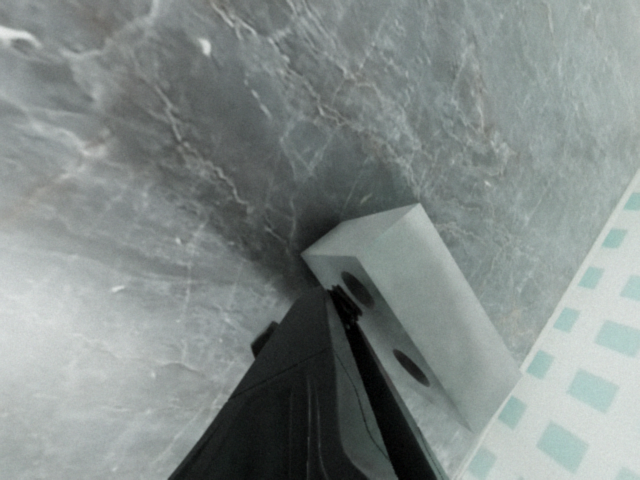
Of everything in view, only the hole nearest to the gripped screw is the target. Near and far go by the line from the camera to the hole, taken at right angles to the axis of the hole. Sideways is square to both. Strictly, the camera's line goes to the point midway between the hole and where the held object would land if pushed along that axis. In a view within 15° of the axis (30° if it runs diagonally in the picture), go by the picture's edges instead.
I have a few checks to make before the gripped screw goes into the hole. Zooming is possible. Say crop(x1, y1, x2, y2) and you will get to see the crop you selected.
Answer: crop(300, 250, 400, 350)
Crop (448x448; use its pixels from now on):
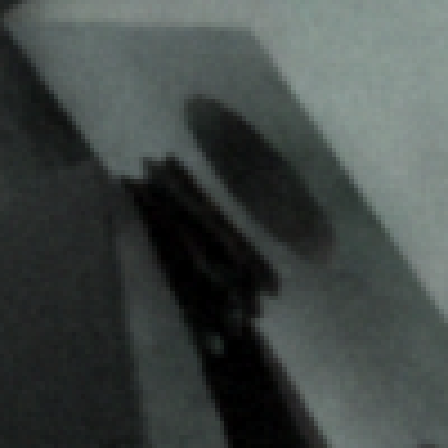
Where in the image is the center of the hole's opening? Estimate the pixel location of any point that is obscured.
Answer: (257, 180)
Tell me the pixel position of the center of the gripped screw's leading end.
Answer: (227, 215)
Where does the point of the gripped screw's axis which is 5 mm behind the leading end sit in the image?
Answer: (176, 261)
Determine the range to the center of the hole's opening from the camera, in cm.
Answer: 9.2 cm
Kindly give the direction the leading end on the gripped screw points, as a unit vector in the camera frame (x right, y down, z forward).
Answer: [0.75, -0.66, 0.04]
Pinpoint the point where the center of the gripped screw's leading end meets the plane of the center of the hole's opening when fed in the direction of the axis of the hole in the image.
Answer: (255, 190)
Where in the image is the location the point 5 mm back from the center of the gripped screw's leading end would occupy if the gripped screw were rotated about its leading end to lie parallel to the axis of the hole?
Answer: (177, 259)
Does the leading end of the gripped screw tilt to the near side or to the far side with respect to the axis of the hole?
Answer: near side
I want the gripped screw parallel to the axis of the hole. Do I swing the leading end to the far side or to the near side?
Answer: far side
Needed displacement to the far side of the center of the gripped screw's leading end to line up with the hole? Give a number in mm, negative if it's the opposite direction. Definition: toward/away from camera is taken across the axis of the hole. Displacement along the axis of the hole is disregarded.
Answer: -2.3
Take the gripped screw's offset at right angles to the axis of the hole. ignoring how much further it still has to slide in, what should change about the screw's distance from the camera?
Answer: make it closer
